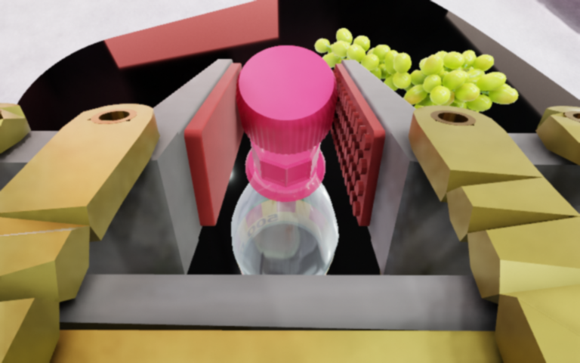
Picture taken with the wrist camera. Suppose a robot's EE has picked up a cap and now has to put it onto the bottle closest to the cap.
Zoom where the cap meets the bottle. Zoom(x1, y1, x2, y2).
zoom(190, 30, 360, 200)
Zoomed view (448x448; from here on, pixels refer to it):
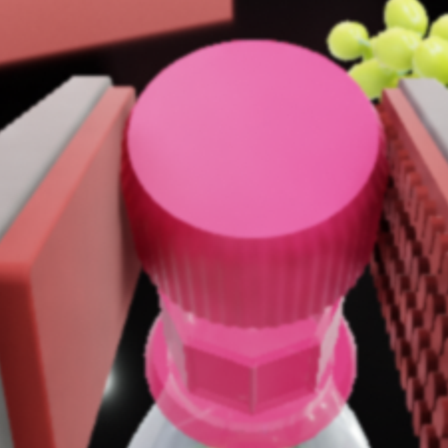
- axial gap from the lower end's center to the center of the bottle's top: 10.2 mm
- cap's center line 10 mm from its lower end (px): [253, 169]
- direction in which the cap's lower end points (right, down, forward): [0.00, 0.41, 0.91]
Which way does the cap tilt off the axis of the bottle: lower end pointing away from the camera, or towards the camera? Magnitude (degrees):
6.4° away
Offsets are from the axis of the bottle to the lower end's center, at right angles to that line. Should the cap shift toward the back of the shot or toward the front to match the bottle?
Toward the front
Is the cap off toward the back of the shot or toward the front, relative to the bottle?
Toward the back
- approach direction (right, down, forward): [-0.02, 0.51, 0.86]
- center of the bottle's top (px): [251, 288]
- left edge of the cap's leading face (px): [133, 221]
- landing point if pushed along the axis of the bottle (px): [253, 274]
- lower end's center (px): [254, 222]
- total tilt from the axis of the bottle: 6.5°
